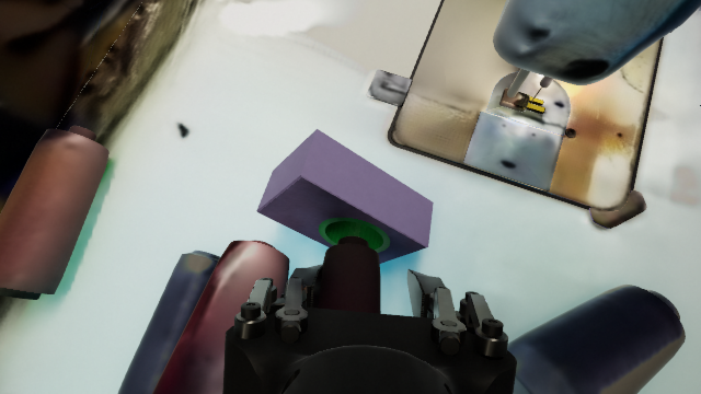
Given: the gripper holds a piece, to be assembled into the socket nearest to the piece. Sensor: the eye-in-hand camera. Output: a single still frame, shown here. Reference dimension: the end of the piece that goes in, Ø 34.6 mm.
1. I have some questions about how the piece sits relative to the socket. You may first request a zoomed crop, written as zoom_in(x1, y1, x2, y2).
zoom_in(290, 190, 420, 320)
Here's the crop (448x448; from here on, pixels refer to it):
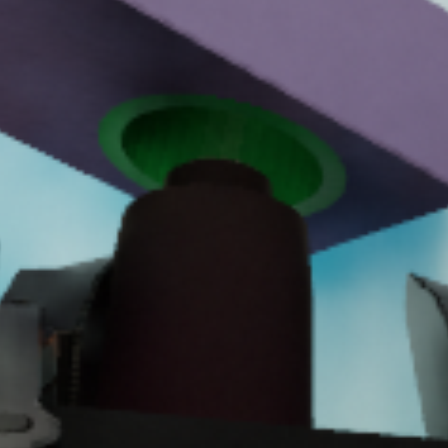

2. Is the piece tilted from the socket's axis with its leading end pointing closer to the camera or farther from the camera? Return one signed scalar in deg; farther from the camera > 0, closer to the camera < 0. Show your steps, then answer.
Leading end at [218, 179]
30 mm back along its center line: [206, 344]
If it were straight, that would be at [181, 341]
The difference has a component of 1.3 px closer to the camera
At about 2.06 px/mm, that's 1.3 / 2.06 = 0.6 mm
Its rear end leans asin(0.6 / 30) = 1° that way, so its leading end points farther from the camera
Answer: 1

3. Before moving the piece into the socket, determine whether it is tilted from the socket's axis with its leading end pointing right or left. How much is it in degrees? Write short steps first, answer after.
Leading end at [218, 179]
30 mm back along its center line: [206, 344]
If it were straight, that would be at [181, 341]
The difference has a component of 25.2 px right
At about 6.13 px/mm, that's 25.2 / 6.13 = 4.1 mm
Its rear end leans asin(4.1 / 30) = 8° that way, so its leading end points left
Answer: 8 degrees left
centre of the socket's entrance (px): [220, 160]
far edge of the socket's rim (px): [211, 203]
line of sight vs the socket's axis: 63 degrees
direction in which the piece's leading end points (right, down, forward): [0.07, -0.83, 0.55]
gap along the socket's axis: 3.7 mm
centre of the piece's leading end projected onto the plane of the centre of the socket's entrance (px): [222, 161]
